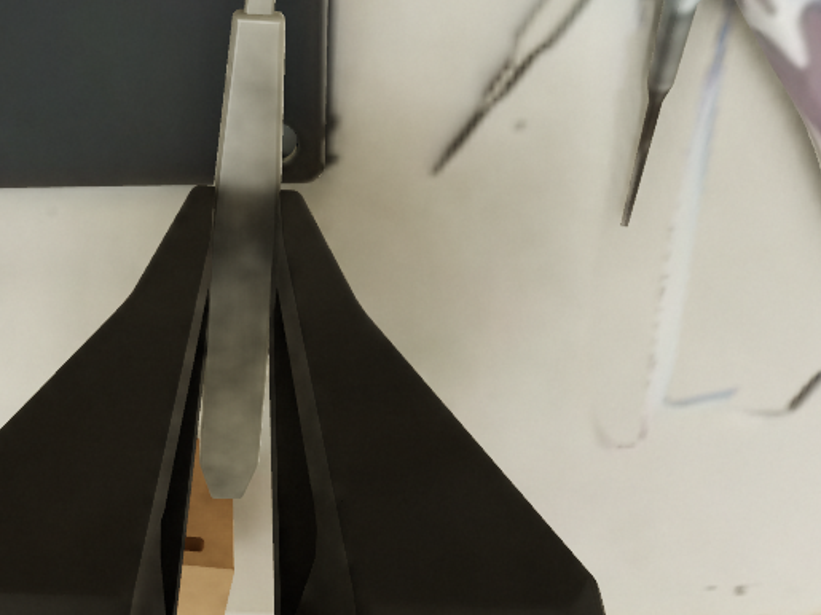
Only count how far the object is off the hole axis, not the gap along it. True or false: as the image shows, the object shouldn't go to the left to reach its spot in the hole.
False

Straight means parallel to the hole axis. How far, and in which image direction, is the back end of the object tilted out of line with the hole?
6° to the left

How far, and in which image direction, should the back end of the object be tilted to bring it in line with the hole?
6° to the right

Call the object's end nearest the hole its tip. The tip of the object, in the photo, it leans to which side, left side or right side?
right

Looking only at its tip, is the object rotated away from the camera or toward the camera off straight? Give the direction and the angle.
Away from the camera, 10°
